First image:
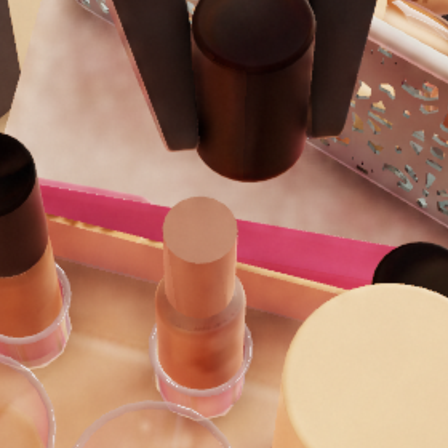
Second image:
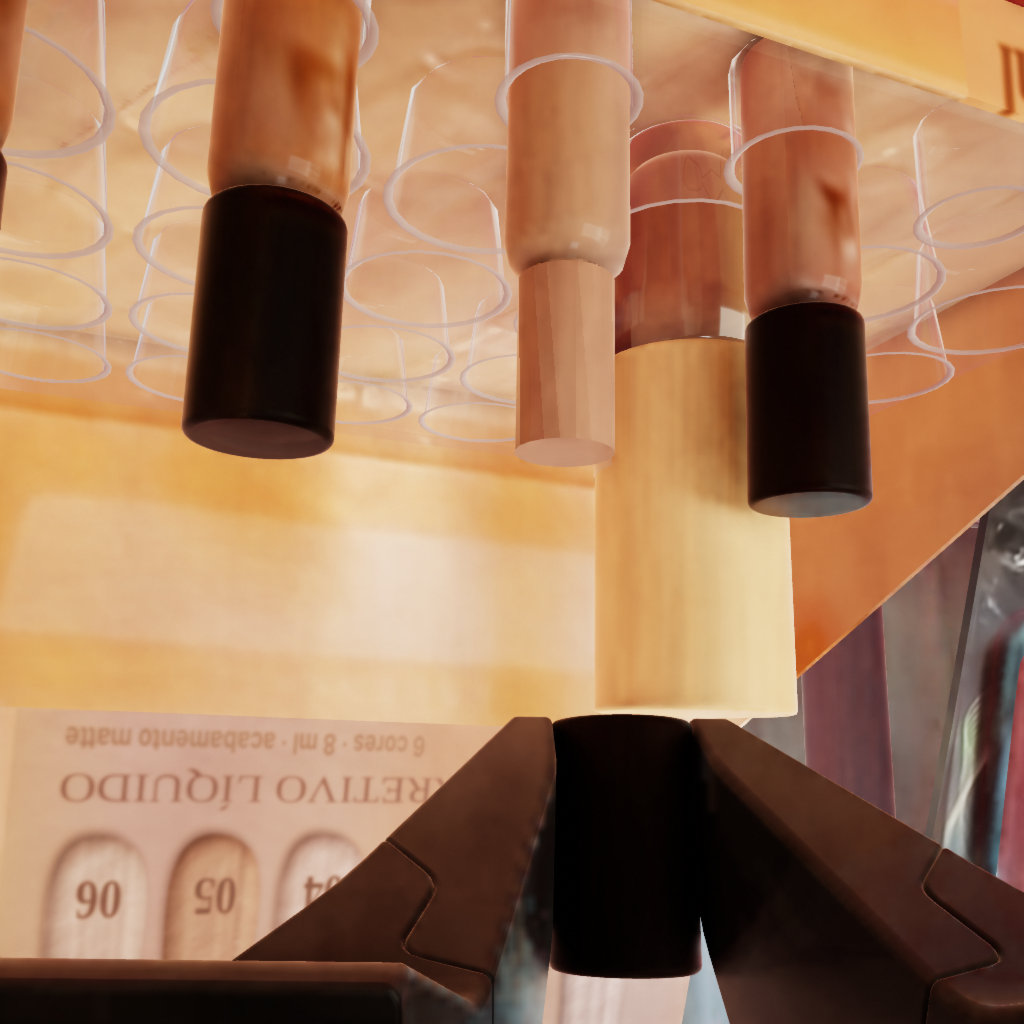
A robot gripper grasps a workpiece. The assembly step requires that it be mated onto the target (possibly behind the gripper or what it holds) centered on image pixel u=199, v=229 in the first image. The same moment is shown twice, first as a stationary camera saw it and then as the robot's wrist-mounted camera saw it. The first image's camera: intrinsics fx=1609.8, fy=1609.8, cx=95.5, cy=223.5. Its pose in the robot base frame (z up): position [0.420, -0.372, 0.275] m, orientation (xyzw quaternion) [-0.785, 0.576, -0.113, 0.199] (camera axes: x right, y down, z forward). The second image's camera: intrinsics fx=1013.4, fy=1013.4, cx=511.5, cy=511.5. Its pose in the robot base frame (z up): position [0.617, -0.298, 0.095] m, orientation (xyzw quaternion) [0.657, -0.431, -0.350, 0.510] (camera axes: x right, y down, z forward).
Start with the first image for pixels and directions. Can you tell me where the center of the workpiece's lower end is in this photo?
(249, 137)
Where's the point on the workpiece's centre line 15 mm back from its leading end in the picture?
(252, 67)
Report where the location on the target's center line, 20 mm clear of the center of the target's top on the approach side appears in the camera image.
(200, 164)
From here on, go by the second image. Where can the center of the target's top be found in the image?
(564, 453)
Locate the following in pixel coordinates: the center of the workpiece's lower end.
(620, 722)
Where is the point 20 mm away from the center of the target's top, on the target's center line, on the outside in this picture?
(562, 635)
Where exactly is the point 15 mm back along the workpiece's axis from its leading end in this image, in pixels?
(624, 875)
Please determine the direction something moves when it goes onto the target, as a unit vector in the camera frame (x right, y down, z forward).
[0.02, -0.97, 0.23]
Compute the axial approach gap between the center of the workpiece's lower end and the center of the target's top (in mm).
28.8
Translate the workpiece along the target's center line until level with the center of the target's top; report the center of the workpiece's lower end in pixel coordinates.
(619, 457)
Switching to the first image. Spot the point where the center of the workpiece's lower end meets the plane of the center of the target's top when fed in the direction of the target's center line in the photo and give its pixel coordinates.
(242, 233)
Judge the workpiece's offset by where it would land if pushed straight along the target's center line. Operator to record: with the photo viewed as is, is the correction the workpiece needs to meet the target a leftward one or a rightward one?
Leftward
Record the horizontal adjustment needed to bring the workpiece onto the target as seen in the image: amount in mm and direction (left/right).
6.3 mm left
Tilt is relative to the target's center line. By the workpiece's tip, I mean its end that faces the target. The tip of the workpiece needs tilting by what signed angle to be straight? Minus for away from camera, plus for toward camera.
-5.1°
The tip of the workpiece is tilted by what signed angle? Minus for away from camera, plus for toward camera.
+5.1°
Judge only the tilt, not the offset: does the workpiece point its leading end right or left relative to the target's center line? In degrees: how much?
0.3 degrees right
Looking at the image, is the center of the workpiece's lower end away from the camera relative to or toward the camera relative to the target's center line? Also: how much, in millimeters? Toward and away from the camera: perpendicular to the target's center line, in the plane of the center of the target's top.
0.4 mm toward
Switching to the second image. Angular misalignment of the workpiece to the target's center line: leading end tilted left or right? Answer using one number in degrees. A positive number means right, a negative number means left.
-0.9
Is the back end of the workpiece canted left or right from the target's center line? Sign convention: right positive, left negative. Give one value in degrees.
0.9
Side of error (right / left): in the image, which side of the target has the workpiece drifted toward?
Right
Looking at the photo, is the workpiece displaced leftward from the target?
No
